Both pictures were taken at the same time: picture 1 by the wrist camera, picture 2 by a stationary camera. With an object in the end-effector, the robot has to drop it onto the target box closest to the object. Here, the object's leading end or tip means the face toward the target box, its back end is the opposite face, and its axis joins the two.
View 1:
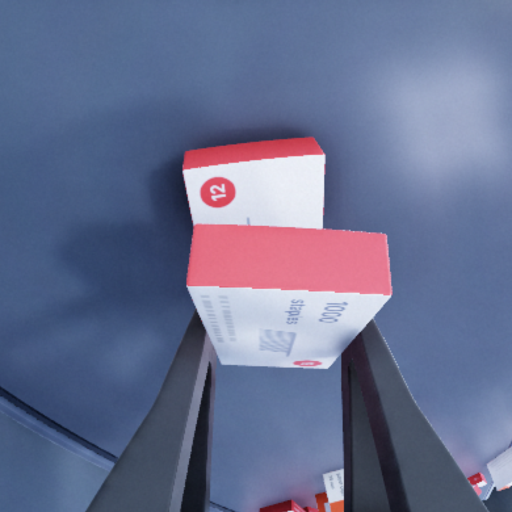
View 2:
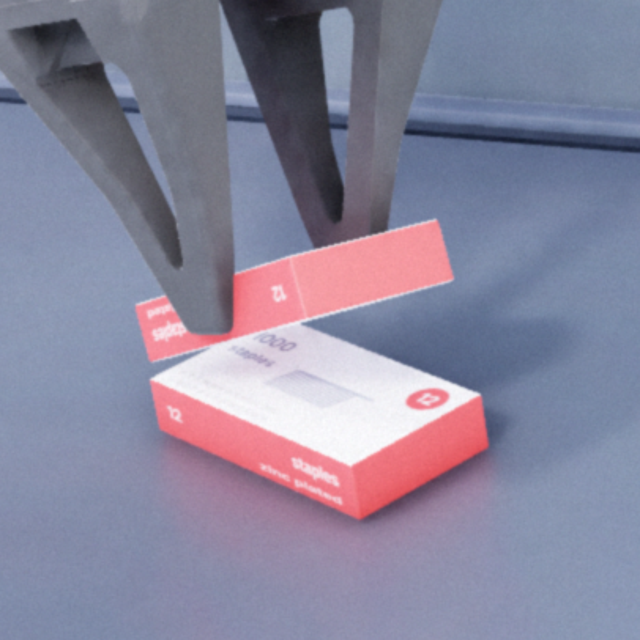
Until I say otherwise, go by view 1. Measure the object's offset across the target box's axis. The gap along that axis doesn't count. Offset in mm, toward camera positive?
2.9 mm
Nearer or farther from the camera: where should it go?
farther
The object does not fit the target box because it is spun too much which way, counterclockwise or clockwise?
clockwise
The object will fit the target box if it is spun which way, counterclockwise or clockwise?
counterclockwise
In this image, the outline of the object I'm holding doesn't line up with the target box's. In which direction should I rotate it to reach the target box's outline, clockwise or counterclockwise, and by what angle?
Counterclockwise, 4°.
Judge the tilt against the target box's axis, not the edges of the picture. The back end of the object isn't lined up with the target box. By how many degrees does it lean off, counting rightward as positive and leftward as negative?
-13°
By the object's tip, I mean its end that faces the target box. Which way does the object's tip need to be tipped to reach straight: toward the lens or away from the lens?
Away from the lens, by 24°.
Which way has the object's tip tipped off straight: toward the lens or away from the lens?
Toward the lens, by 24°.
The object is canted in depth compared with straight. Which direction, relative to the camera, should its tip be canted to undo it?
Away from the camera
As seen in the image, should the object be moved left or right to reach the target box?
Left
